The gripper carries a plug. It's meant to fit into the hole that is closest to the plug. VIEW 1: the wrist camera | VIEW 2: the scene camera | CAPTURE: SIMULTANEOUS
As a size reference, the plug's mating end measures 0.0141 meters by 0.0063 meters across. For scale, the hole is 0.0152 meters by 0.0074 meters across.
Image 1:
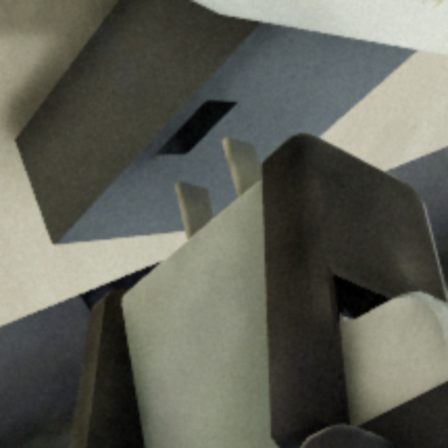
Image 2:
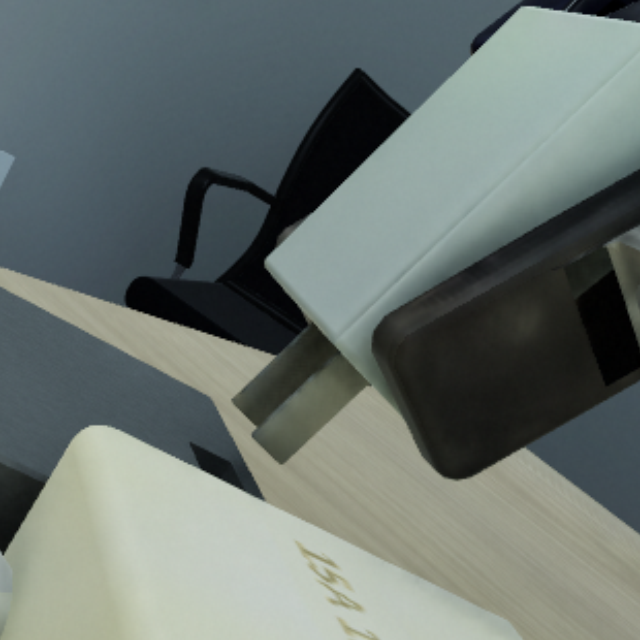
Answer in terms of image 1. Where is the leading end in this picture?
(213, 164)
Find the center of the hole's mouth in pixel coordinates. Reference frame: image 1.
(195, 128)
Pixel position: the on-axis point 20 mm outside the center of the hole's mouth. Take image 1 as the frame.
(248, 233)
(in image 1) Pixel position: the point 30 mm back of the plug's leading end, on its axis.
(260, 343)
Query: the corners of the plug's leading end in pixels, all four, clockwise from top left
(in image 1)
(173, 184), (226, 134), (255, 144), (202, 191)
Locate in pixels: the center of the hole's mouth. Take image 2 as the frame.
(220, 474)
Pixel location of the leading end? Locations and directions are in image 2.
(254, 432)
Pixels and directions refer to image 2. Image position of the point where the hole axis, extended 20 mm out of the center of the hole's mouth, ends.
(300, 351)
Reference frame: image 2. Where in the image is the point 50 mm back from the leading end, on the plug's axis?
(540, 163)
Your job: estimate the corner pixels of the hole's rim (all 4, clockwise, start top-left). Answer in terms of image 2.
(187, 440), (230, 462), (254, 509), (208, 487)
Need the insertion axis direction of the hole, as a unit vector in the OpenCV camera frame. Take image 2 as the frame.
[-0.52, 0.79, 0.31]
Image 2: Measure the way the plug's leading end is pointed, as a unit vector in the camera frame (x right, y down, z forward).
[-0.72, 0.67, 0.19]
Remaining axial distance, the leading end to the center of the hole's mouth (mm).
7.6 mm
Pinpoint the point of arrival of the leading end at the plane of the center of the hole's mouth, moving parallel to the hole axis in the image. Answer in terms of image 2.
(225, 478)
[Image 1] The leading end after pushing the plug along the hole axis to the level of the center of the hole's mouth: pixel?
(194, 126)
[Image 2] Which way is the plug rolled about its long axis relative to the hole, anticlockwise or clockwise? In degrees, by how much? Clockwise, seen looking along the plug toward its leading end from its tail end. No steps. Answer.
clockwise, 1°
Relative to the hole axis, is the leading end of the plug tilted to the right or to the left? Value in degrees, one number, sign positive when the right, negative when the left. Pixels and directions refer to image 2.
-13
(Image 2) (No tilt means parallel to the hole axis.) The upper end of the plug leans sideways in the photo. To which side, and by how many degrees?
Right, 13°
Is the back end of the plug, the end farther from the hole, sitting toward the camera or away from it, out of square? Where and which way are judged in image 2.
Away from it
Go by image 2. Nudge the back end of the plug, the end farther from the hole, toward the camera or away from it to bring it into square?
Toward the camera
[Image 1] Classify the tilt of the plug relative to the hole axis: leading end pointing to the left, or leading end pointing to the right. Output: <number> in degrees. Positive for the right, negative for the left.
10
